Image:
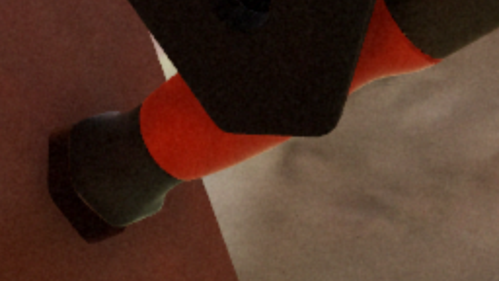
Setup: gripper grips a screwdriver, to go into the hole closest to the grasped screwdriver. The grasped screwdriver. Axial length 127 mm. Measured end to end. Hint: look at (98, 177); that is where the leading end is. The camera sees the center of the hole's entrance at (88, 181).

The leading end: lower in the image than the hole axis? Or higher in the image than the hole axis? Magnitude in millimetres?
lower, 0.1 mm
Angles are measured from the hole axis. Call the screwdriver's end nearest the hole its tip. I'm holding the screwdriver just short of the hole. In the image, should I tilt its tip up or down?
Up
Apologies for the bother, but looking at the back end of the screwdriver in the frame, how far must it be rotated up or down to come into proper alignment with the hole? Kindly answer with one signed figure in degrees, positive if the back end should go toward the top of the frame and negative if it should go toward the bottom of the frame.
-7°
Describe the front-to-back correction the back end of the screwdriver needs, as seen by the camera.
Leaning away from the camera
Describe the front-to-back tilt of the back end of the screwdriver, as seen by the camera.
Leaning toward the camera
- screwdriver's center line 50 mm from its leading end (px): (388, 16)
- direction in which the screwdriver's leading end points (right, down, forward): [-0.68, 0.43, 0.59]
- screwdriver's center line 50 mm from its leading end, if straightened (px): (420, 59)
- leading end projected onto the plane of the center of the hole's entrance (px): (89, 181)
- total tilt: 8 deg
